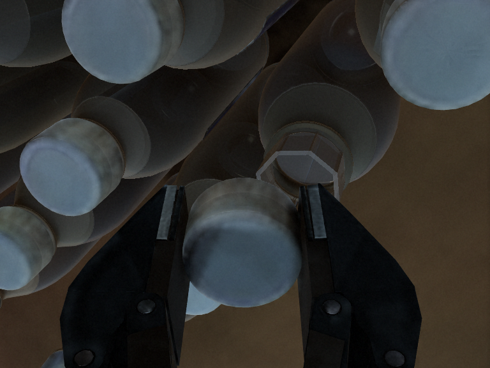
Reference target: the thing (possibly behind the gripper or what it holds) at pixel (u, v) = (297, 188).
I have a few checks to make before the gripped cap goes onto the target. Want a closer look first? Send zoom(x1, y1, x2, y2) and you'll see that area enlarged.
zoom(120, 98, 390, 368)
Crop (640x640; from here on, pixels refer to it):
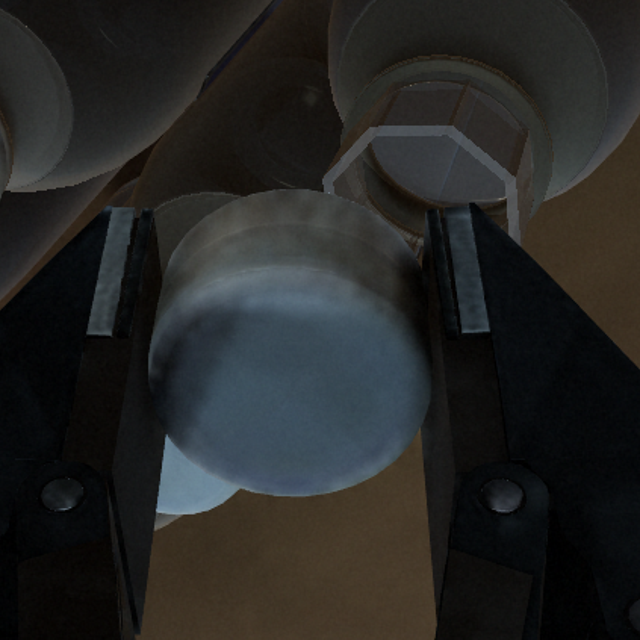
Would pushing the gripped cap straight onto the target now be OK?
No. Tilt the gripped cap's tail end 14 deg left and 6 deg farther from the camera, pivoting on its leading end. Shift the gripped cap 9.7 mm right and 8.9 mm closer to the camera. Then slide it straight on.
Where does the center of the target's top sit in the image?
(420, 214)
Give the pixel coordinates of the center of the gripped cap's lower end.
(294, 303)
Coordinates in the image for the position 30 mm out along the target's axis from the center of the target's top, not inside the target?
(367, 347)
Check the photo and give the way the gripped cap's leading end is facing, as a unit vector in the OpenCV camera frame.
[0.03, -0.48, 0.88]
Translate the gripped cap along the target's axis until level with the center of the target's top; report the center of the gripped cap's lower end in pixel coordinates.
(329, 235)
